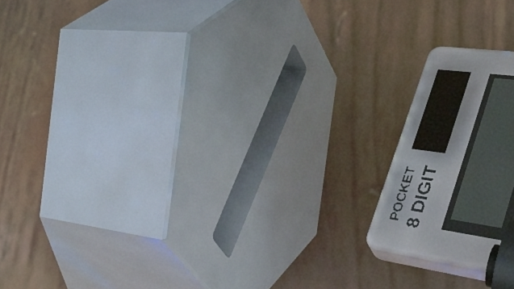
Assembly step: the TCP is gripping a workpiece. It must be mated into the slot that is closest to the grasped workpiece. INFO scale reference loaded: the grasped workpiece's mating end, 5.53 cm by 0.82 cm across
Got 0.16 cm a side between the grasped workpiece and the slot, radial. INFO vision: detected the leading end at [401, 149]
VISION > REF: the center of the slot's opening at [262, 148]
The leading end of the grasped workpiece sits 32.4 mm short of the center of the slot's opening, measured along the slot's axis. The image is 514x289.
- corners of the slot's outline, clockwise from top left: [293, 41], [307, 68], [229, 259], [211, 237]
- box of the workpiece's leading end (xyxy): [362, 45, 436, 257]
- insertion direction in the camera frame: [-0.78, -0.13, 0.61]
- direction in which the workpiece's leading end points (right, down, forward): [-0.80, -0.15, 0.58]
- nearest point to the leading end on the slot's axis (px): [386, 161]
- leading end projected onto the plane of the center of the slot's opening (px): [278, 136]
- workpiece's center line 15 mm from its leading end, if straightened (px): [465, 155]

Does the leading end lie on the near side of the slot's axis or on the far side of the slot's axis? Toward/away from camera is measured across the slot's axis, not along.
far side

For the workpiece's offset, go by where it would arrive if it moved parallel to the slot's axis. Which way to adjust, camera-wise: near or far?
Near.

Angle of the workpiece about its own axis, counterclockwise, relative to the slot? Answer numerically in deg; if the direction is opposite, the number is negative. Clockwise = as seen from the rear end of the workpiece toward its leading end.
3.1

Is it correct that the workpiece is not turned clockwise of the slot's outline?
Yes

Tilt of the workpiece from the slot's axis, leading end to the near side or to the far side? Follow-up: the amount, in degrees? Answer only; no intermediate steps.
1.7° to the near side
